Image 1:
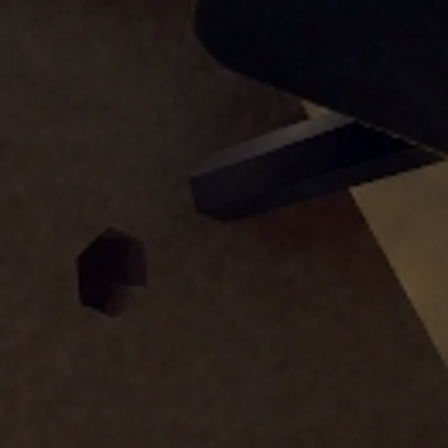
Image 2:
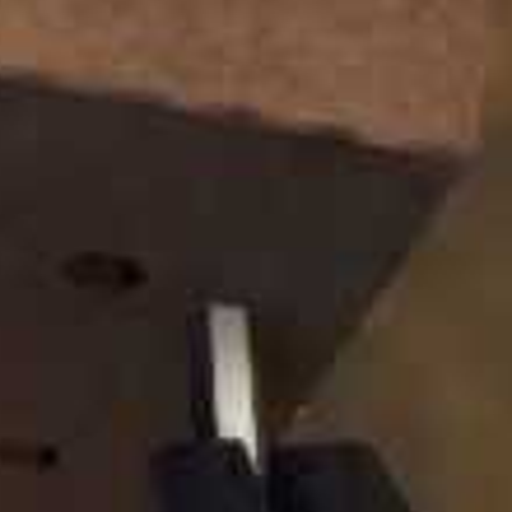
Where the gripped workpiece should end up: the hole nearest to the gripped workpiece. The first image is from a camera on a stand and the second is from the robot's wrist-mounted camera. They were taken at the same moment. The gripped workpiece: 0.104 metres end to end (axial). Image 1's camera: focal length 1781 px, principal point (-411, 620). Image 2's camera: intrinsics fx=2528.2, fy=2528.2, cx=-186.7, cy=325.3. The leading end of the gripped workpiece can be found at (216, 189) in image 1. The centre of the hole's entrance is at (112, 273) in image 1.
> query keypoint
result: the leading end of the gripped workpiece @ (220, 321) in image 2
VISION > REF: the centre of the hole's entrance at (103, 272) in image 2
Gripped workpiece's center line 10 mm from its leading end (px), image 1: (298, 163)
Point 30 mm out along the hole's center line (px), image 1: (391, 321)
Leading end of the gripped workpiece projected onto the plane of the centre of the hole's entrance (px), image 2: (223, 292)
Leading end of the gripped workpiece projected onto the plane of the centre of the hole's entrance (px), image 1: (195, 187)
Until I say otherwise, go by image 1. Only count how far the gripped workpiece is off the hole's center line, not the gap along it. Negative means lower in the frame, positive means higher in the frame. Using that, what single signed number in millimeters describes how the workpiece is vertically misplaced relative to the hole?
+7.2 mm
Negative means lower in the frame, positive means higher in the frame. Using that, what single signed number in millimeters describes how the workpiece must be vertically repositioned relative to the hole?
-7.2 mm
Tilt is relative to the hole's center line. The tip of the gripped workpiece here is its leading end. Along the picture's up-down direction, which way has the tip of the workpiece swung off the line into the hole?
Downward
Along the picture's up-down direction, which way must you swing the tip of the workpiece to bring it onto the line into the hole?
Upward
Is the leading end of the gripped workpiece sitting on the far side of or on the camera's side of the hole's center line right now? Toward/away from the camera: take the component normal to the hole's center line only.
Far side
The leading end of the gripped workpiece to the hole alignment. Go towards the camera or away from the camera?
Towards
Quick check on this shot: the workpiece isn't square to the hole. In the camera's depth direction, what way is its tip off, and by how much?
Away from the camera, 6°
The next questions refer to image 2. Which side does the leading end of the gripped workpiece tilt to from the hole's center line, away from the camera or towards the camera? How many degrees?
12 deg away
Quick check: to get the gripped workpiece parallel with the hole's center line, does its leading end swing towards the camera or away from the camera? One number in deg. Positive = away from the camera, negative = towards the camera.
-12
